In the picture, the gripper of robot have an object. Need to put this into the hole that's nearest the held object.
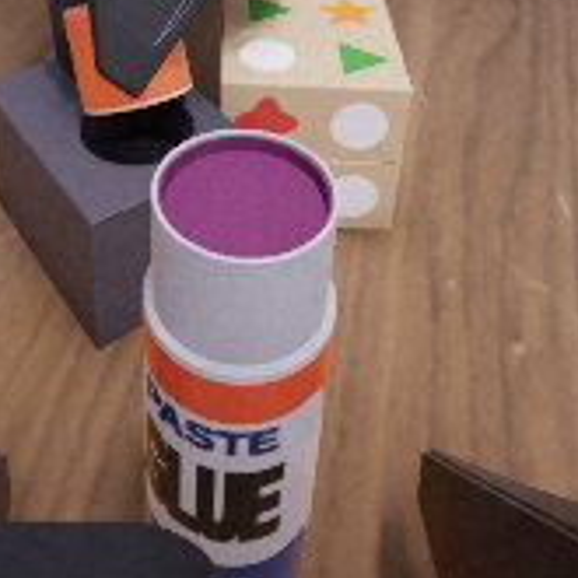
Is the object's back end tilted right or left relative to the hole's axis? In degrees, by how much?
Left, 11°
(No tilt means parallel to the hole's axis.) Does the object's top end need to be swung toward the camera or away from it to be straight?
The top end needs to be swung toward the camera.
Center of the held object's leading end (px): (138, 98)
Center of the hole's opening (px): (137, 126)
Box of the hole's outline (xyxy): [79, 92, 194, 165]
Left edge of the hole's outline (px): (79, 129)
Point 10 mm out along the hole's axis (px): (136, 94)
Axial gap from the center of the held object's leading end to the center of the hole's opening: 8 mm
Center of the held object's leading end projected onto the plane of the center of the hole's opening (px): (139, 124)
